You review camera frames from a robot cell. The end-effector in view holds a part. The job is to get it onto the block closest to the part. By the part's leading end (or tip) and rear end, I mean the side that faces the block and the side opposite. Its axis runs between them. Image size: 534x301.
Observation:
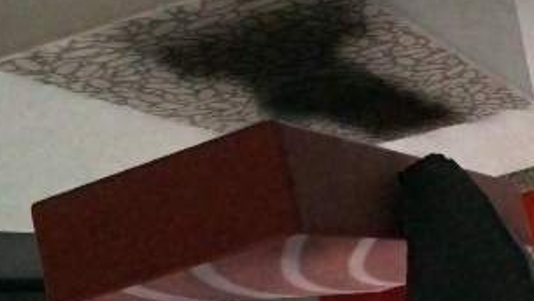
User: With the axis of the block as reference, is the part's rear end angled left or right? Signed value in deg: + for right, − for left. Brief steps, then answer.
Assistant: Leading end at (332, 190)
10 mm back along its center line: (353, 275)
If it were straight, that would be at (346, 276)
The difference has a component of 7.0 px right
At about 8.96 px/mm, that's 7.0 / 8.96 = 0.8 mm
Its rear end leans asin(0.8 / 10) = 5° that way, so its leading end points left
Answer: +5
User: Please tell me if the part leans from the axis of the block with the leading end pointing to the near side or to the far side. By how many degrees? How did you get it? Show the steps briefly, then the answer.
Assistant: Leading end at (332, 190)
10 mm back along its center line: (353, 275)
If it were straight, that would be at (346, 276)
The difference has a component of 0.1 px to the far side
At about 0.91 px/mm, that's 0.1 / 0.91 = 0.1 mm
Its rear end leans asin(0.1 / 10) = 1° that way, so its leading end points to the near side
Answer: 1 degree to the near side
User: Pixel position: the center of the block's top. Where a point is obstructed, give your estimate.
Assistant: (317, 103)
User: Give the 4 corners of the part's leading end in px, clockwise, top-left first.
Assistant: (19, 204), (272, 115), (518, 181), (363, 229)
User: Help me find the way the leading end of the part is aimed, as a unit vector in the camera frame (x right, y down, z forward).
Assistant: [-0.25, -0.95, 0.17]
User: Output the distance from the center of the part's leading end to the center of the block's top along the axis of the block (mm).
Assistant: 10.3
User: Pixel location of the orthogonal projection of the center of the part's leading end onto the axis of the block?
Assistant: (332, 190)
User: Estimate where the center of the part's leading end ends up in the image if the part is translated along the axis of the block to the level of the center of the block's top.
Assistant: (317, 103)
